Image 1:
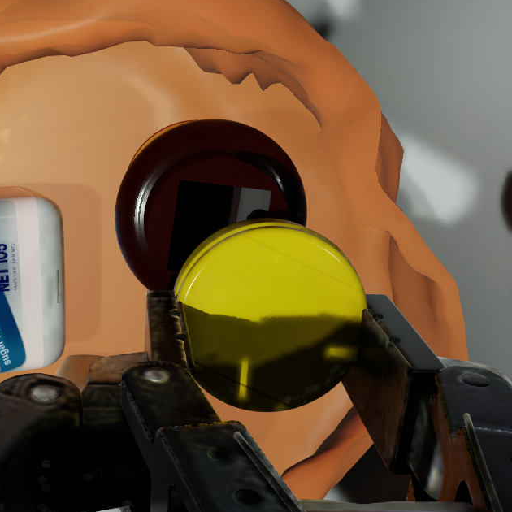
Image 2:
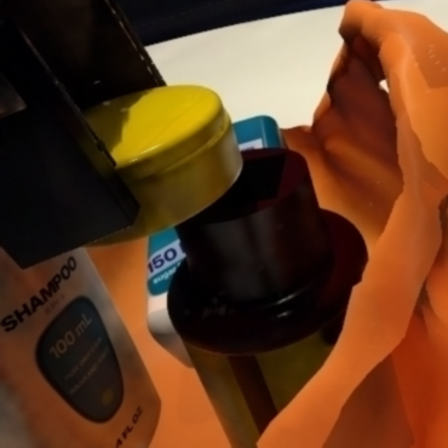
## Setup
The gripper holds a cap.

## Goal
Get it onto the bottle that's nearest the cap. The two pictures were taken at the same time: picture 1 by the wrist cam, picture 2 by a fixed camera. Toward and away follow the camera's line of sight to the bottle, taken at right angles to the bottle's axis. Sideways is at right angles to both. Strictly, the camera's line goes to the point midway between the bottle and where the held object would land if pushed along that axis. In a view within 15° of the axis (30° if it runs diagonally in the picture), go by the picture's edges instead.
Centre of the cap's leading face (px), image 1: [260, 306]
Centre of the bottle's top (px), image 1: [218, 231]
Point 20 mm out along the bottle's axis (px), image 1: [226, 244]
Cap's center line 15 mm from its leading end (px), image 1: [271, 324]
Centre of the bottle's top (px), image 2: [237, 182]
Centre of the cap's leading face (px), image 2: [148, 188]
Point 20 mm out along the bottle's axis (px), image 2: [210, 102]
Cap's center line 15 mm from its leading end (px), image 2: [119, 124]
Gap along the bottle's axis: 8.1 mm
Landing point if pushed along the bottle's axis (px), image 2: [162, 220]
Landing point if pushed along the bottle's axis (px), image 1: [256, 299]
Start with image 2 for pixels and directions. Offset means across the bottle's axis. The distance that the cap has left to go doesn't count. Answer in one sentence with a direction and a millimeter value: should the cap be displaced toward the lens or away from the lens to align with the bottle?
It should be displaced 4.8 mm away from the lens.
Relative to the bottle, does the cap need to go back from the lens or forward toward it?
Back from the lens, 4.8 mm.
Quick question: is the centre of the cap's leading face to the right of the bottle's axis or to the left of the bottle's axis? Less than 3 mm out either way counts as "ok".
Left
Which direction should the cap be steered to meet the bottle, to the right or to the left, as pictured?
It should be steered to the right.
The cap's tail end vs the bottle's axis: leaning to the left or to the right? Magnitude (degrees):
Left, 1°
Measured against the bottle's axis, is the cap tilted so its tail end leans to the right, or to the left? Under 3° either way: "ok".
ok
